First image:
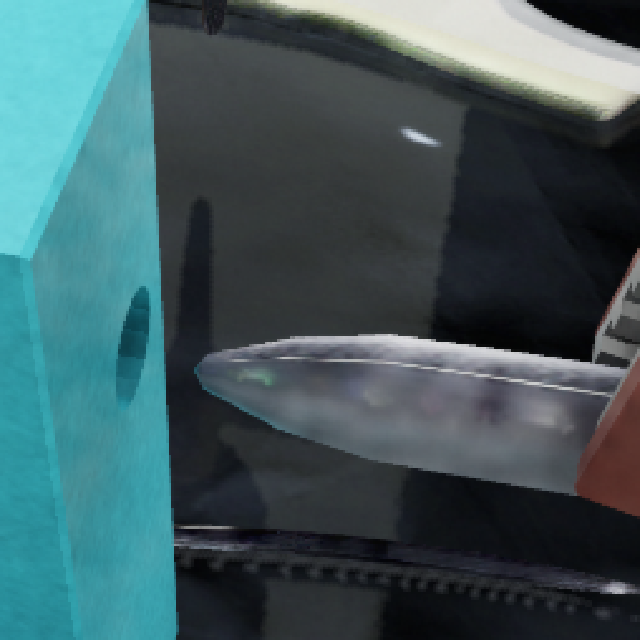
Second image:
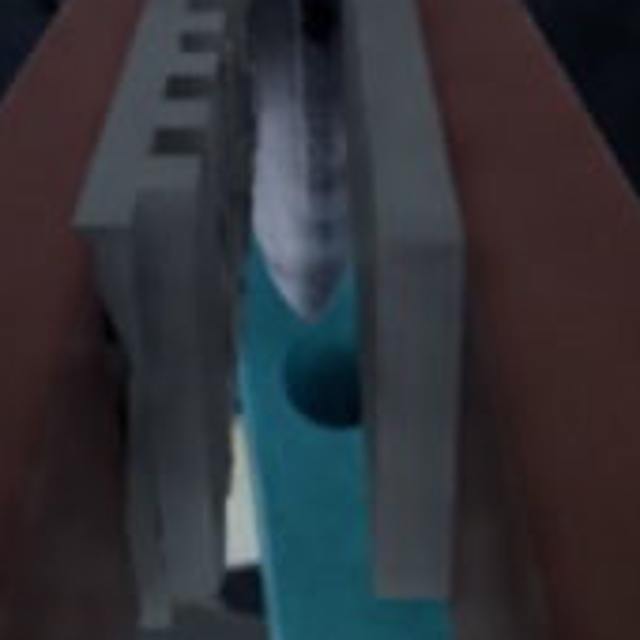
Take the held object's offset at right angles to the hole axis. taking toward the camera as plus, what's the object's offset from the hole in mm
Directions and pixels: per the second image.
-3.0 mm
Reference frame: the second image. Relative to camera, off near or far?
Far
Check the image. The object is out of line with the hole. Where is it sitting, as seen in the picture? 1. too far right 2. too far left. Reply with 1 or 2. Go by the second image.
2
